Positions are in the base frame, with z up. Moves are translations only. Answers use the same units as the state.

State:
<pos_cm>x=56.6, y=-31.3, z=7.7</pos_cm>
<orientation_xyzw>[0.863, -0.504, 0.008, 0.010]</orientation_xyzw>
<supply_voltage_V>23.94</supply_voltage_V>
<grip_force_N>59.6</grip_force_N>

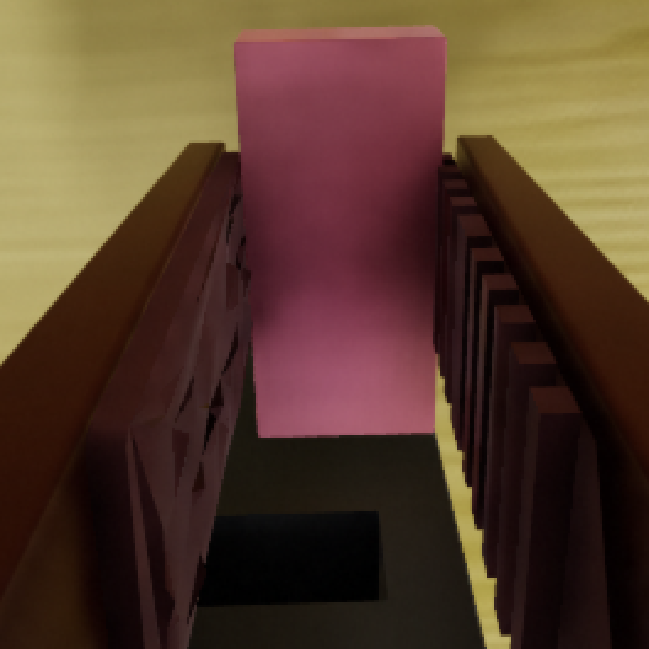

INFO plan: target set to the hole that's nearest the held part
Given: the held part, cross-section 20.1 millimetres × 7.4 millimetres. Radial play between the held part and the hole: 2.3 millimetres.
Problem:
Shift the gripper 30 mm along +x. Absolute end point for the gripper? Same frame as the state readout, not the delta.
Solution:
x=59.6, y=-31.3, z=7.7
